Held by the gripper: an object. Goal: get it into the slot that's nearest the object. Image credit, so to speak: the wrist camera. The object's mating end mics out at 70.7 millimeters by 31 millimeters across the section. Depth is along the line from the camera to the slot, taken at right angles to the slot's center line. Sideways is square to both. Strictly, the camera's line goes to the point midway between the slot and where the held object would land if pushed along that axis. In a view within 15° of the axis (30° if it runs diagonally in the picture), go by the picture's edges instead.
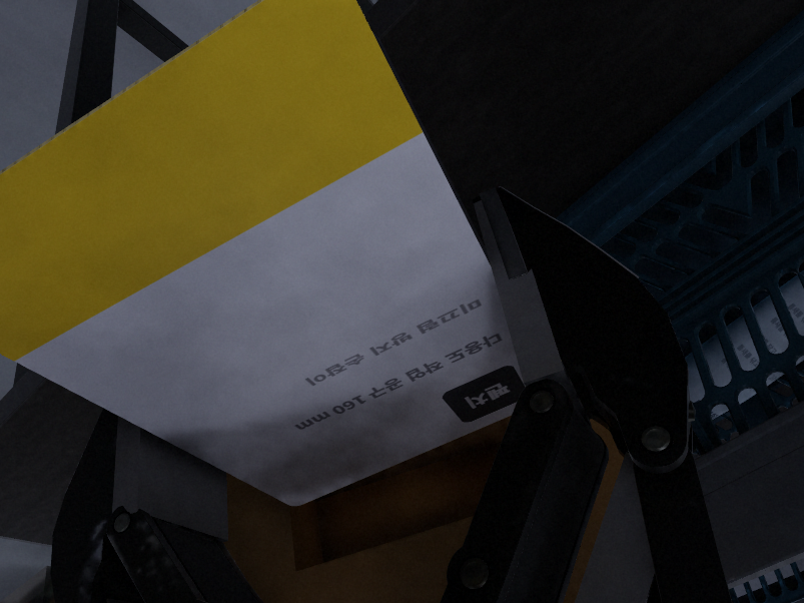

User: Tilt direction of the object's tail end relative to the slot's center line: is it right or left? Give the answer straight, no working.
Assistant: left
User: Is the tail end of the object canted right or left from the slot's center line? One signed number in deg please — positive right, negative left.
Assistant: -11
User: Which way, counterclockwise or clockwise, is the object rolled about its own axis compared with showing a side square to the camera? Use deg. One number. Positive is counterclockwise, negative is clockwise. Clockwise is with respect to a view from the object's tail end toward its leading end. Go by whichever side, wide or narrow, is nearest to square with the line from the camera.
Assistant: -25
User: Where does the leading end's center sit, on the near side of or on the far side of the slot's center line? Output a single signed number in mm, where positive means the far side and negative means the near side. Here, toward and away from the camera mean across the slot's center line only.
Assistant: 7.6
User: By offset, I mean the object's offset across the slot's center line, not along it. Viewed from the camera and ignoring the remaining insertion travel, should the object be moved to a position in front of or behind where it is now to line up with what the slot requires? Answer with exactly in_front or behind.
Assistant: in_front
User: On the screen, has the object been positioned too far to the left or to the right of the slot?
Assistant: It has been positioned too far to the right.
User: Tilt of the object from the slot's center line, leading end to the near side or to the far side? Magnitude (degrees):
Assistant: 1° to the far side
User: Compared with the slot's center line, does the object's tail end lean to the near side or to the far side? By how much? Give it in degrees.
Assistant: 1° to the near side
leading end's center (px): [402, 403]
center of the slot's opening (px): [409, 479]
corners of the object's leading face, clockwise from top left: [279, 408], [511, 300], [554, 398], [295, 507]
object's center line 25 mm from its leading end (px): [358, 358]
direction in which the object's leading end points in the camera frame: [0.43, 0.43, 0.80]
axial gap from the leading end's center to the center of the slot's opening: 22.9 mm
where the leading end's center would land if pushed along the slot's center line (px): [422, 445]
